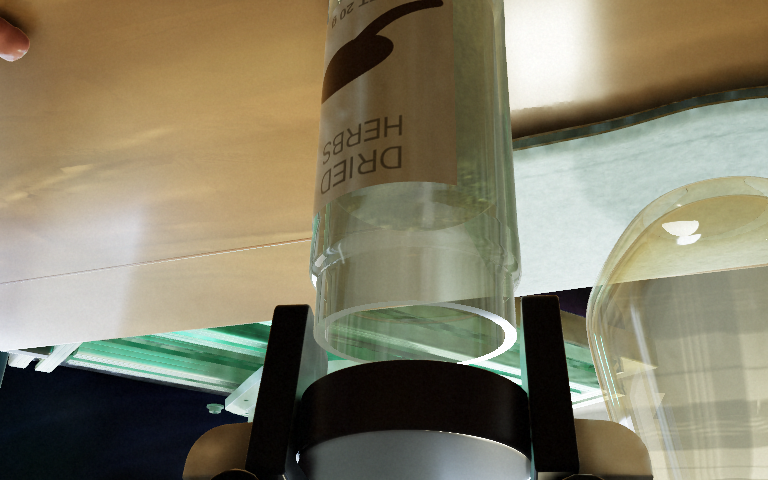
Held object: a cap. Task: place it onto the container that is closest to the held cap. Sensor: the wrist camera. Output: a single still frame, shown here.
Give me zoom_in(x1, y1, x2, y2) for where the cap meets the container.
zoom_in(210, 80, 610, 480)
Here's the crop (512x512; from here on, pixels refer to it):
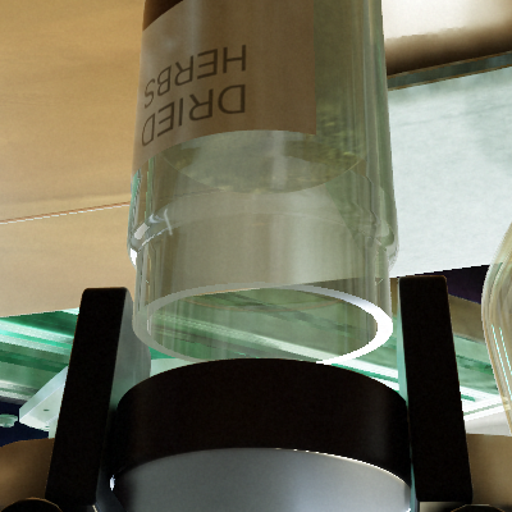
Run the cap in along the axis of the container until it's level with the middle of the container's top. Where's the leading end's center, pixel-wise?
(263,346)
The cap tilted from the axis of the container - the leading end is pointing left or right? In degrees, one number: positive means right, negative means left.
0
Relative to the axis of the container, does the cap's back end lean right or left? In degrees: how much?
0°
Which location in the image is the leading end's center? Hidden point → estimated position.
(263,420)
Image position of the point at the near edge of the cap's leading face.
(264,356)
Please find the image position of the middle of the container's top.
(261,331)
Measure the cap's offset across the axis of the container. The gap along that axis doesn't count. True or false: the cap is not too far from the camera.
False
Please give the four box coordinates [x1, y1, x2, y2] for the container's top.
[133, 283, 392, 369]
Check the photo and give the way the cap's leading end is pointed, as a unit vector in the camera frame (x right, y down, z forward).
[0.03, -0.82, 0.57]
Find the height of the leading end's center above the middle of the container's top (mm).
12 mm
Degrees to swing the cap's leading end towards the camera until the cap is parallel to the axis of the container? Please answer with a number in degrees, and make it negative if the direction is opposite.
+8
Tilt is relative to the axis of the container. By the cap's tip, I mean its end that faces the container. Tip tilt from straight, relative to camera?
8° away from the camera.
